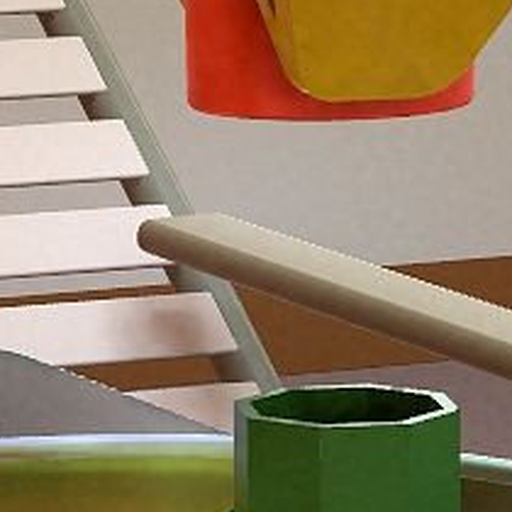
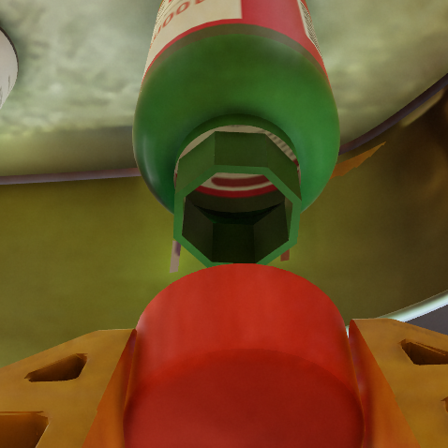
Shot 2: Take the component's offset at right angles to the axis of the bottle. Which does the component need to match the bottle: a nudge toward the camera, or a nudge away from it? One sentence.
It needs a nudge away from the camera.

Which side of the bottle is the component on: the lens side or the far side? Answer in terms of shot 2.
the lens side
